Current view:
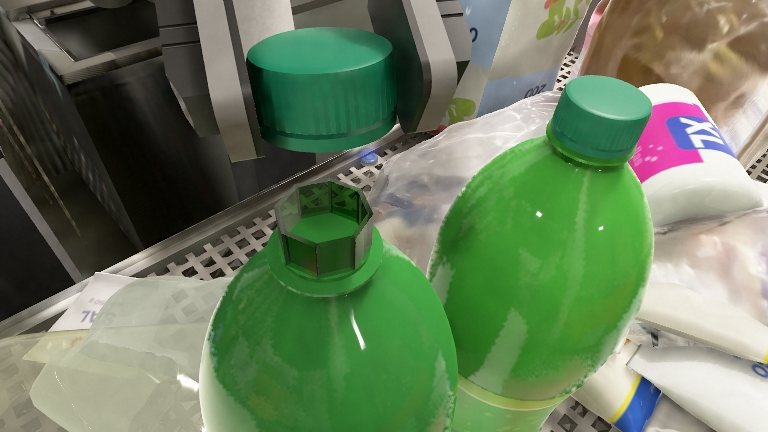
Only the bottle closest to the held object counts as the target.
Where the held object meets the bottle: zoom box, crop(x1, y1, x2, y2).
crop(150, 0, 480, 330)
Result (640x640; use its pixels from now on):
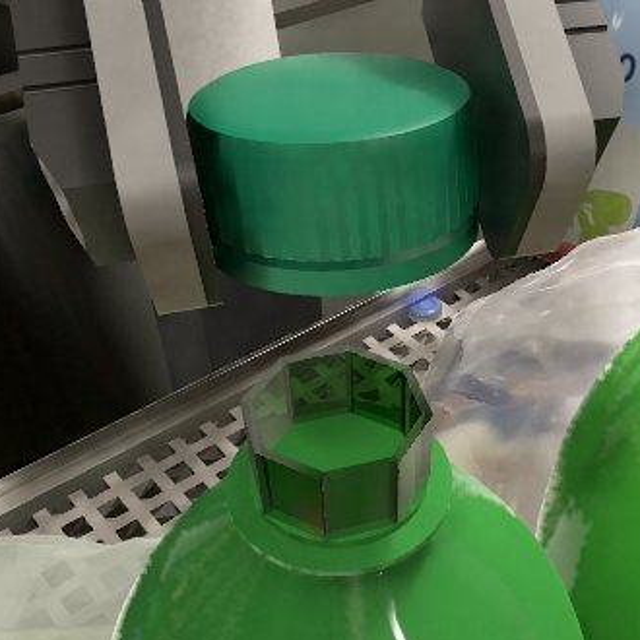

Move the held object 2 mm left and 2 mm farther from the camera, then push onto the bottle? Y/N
No. That move goes the wrong way. Tilt the held object's upper end 3 degrees right and 9 degrees closer to the camera, pivoting on its bottom. Move the held object 2 mm left and 2 mm closer to the camera. Then slide it straight on.

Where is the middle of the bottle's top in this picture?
(337, 407)

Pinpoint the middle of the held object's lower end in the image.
(343, 230)

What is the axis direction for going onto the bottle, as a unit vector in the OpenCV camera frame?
[-0.05, 0.70, 0.71]

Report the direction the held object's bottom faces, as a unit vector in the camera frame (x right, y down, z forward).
[0.02, 0.80, 0.60]

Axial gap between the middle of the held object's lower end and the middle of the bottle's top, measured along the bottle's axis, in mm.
27 mm

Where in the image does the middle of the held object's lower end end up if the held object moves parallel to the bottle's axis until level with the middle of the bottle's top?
(350, 394)
